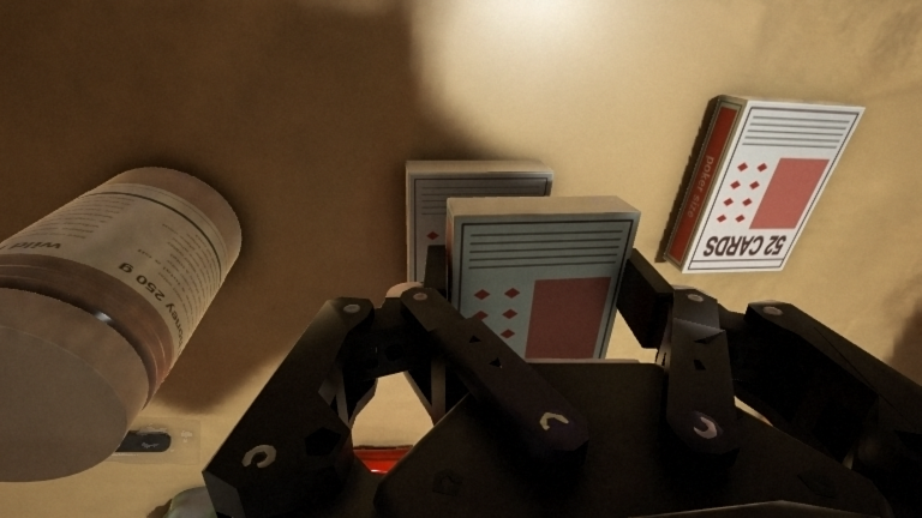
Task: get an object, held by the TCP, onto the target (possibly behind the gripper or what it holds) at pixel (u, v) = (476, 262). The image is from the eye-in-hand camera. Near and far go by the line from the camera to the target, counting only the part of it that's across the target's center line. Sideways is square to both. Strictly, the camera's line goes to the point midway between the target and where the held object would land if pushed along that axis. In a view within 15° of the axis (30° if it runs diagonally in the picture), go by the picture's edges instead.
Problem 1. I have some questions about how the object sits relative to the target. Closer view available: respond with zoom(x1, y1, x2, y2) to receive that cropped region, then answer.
zoom(360, 90, 690, 420)
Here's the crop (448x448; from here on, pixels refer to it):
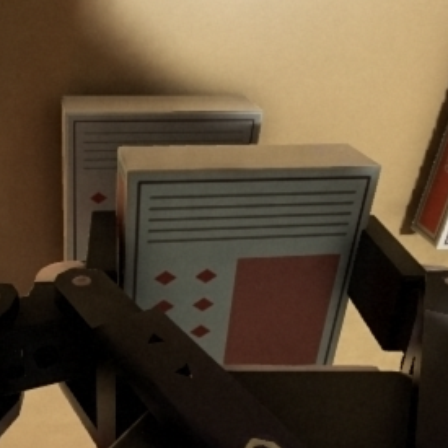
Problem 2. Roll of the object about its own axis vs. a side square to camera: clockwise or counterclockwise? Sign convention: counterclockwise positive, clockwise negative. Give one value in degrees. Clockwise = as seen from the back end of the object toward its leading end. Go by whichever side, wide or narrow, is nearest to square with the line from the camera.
-29
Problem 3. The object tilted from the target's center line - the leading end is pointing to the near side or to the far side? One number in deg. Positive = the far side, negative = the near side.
3
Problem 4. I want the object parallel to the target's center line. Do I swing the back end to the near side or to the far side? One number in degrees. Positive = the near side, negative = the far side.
-3
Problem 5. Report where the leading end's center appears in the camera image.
[219, 285]
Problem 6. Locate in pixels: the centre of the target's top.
[157, 234]
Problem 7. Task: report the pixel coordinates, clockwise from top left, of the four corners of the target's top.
[63, 110], [265, 110], [229, 327], [66, 339]
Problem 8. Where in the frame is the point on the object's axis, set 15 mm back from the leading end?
[234, 313]
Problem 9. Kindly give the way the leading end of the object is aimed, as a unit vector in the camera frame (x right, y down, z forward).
[-0.15, -0.45, 0.88]
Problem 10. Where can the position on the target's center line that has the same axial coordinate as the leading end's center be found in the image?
[180, 291]
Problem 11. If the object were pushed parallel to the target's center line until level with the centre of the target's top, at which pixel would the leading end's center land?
[190, 228]
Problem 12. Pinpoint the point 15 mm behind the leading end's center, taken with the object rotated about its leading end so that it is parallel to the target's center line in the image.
[234, 315]
